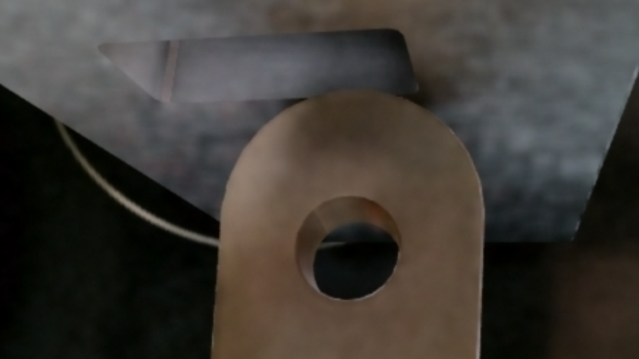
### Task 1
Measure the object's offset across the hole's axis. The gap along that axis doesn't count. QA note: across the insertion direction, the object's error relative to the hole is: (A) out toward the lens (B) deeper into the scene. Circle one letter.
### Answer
B

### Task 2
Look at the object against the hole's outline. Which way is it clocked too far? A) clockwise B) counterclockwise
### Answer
A

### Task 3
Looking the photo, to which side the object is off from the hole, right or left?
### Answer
Right
